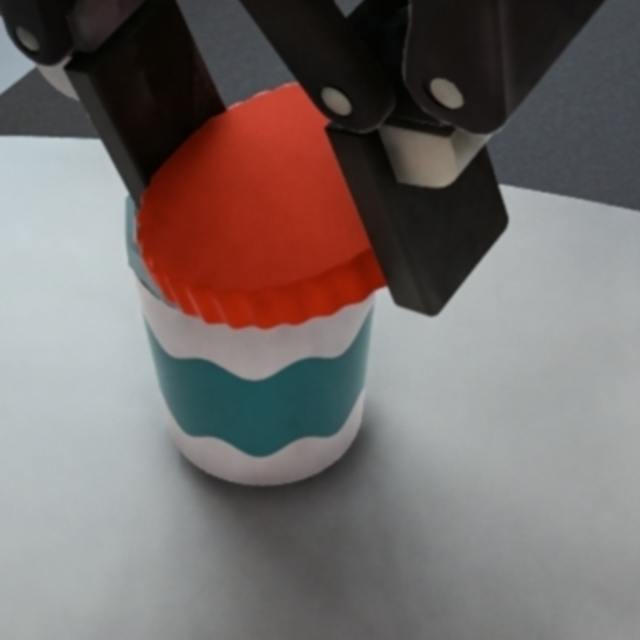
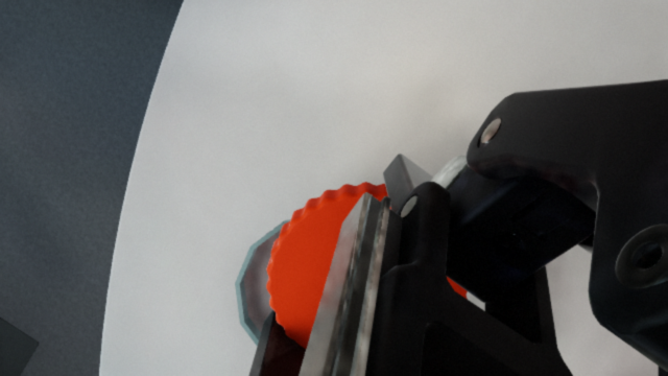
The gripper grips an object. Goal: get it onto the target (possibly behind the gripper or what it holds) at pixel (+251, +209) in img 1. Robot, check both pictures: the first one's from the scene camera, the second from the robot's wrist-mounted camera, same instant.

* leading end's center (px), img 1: (300,213)
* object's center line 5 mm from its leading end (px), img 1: (290,190)
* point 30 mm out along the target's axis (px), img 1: (243,67)
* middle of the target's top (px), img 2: (312,295)
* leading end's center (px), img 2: (366,273)
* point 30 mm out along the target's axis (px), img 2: (300,326)
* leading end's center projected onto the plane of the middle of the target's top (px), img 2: (366,264)
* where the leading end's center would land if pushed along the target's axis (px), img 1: (302,270)

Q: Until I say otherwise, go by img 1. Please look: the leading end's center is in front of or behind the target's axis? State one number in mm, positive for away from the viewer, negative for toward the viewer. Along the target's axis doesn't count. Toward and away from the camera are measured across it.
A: -16.4

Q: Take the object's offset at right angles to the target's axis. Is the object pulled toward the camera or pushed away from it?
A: pulled

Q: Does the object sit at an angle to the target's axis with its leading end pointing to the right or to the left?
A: right

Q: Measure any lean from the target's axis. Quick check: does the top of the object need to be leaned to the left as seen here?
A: No.

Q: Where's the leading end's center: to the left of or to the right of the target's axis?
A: right

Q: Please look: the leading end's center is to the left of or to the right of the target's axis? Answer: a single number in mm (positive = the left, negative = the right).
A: -8.0

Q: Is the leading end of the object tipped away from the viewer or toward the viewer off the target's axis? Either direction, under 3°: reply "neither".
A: neither

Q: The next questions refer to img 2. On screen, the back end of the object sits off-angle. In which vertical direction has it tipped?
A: Down

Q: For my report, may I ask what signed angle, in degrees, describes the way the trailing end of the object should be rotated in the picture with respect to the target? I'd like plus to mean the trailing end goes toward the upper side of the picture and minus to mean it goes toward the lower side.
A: +17°

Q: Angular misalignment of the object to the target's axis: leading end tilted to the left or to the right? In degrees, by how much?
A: 1° left

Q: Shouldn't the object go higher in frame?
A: No

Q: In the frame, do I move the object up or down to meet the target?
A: down
